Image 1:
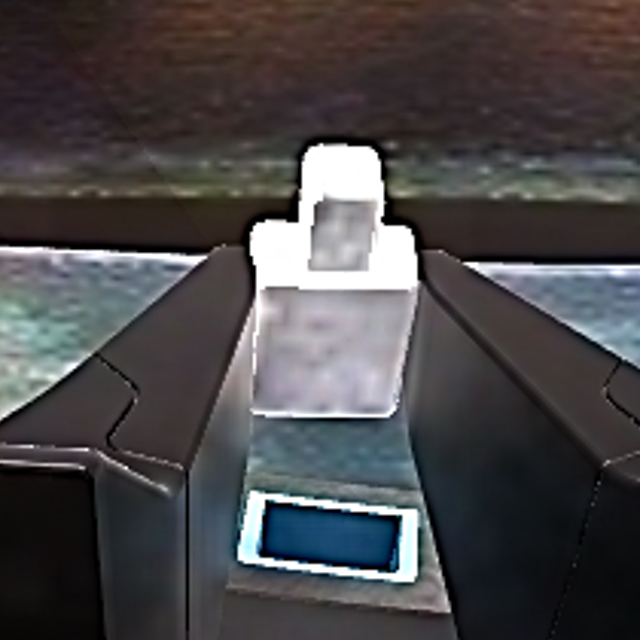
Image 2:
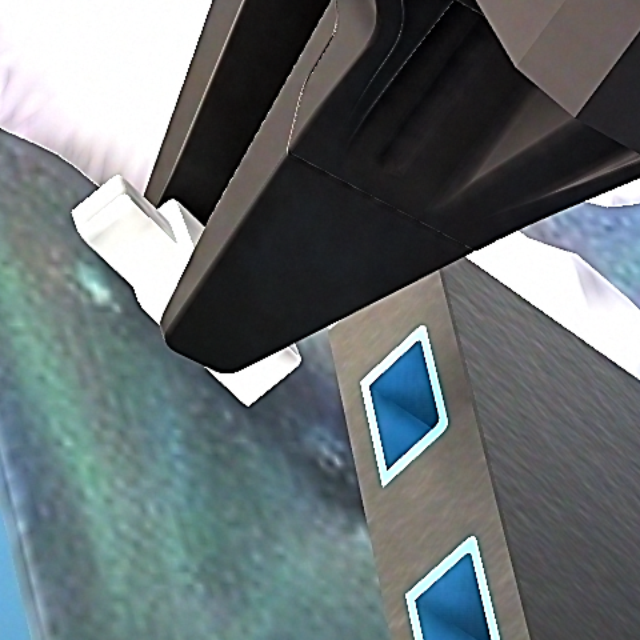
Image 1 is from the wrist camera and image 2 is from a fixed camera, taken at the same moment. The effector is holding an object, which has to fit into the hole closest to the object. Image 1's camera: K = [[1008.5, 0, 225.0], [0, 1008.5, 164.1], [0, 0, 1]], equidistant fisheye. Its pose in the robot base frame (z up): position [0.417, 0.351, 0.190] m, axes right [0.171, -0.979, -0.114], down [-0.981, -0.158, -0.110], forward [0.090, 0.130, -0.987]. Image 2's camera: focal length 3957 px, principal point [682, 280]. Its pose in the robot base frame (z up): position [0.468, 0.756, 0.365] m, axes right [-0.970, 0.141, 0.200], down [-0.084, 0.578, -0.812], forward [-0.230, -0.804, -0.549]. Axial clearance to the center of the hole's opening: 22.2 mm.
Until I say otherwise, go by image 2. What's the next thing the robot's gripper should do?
Tilt the object's tail end 8° toward the bottom of the picture and 4° away from the viewer, pivoting on its leading end. Twist it 7° clockwise, as seen from its tail end. Shift the object 4 mm toward the top of the picture and 2 mm away from the viewer. Then push it straight in.

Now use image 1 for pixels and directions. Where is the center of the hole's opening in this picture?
[330, 536]

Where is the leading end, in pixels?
[319, 389]

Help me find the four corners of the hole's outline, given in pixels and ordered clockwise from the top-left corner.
[265, 499], [401, 515], [399, 573], [254, 556]

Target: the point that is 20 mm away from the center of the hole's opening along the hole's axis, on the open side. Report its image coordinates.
[347, 424]

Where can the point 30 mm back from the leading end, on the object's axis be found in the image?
[343, 189]

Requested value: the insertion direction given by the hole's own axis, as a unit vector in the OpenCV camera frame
[-0.03, 0.88, 0.48]

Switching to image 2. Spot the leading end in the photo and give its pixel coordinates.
[264, 352]

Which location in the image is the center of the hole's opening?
[403, 403]

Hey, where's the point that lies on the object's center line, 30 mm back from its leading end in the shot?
[112, 207]

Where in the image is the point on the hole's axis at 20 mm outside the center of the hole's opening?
[290, 327]

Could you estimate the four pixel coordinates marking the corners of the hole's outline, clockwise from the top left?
[368, 385], [420, 337], [440, 422], [386, 471]

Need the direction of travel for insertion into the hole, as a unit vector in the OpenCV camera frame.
[0.68, 0.50, 0.53]

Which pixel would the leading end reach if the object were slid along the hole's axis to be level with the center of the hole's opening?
[391, 436]

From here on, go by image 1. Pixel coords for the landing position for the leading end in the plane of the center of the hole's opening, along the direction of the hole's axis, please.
[303, 515]
